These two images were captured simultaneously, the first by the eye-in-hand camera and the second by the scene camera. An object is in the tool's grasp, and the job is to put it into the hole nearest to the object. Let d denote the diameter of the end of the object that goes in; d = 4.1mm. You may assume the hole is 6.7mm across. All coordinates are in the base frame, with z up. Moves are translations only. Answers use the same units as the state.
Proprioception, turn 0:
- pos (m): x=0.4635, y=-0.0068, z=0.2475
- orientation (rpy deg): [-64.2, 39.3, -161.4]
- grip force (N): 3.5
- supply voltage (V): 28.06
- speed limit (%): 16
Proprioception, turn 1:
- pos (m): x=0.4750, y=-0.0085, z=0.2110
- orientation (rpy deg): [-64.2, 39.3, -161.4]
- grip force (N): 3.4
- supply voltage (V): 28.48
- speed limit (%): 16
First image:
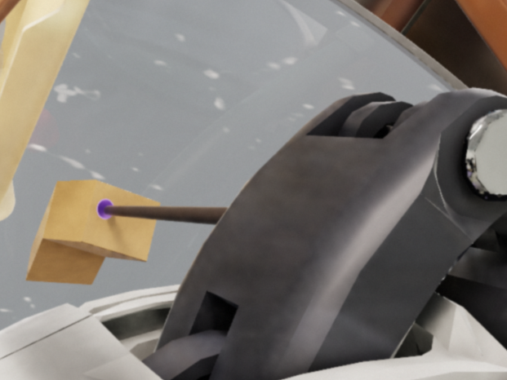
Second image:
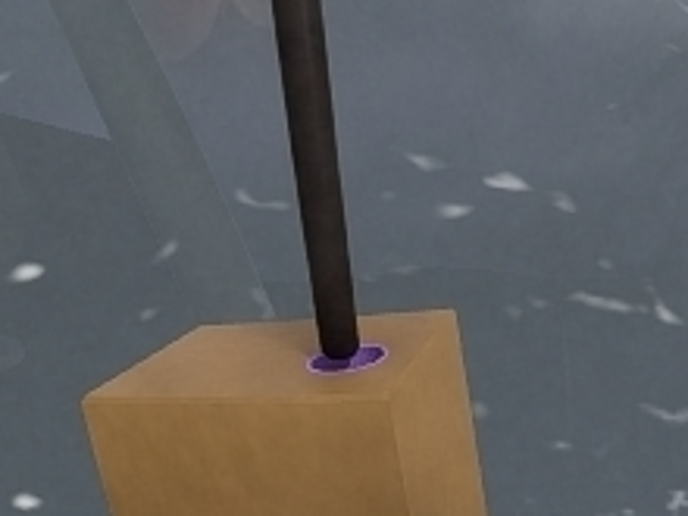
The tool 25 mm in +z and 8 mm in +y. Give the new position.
x=0.4750, y=-0.0005, z=0.2360

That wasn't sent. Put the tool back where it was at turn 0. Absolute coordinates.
x=0.4635, y=-0.0068, z=0.2475
